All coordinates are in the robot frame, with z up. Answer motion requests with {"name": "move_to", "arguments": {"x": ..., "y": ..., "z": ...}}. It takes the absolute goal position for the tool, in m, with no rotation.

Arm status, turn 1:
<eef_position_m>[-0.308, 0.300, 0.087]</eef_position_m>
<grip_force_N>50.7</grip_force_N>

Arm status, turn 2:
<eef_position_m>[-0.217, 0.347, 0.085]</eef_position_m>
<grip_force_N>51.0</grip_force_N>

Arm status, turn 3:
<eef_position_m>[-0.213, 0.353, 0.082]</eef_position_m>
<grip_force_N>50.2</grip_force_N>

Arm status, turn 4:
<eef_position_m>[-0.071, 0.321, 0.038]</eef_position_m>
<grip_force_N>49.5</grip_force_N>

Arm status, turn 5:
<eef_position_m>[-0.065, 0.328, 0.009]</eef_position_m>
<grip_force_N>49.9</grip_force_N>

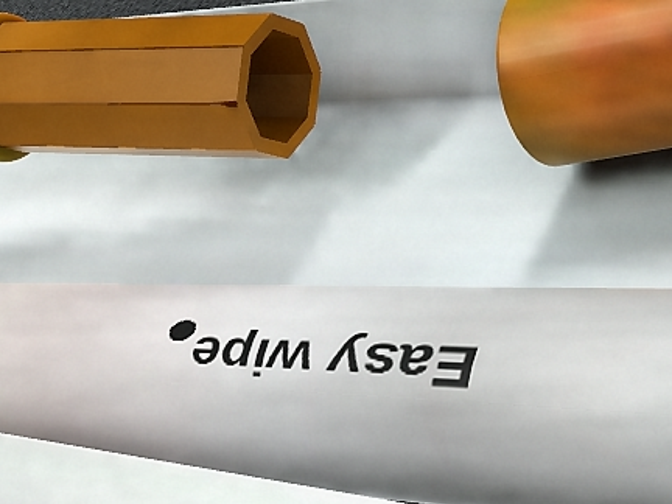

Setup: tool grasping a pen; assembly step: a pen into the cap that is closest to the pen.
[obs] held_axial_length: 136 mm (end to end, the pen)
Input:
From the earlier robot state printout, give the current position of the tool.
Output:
[-0.065, 0.328, 0.009]

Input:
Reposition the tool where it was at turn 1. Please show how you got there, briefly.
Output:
Now at [-0.065, 0.328, 0.009]
Move by [-0.243, -0.028, 0.078]
x: -0.065 - 0.243 = -0.308
y: 0.328 - 0.028 = 0.300
z: 0.009 + 0.078 = 0.087
Answer: {"name": "move_to", "arguments": {"x": -0.308, "y": 0.300, "z": 0.087}}
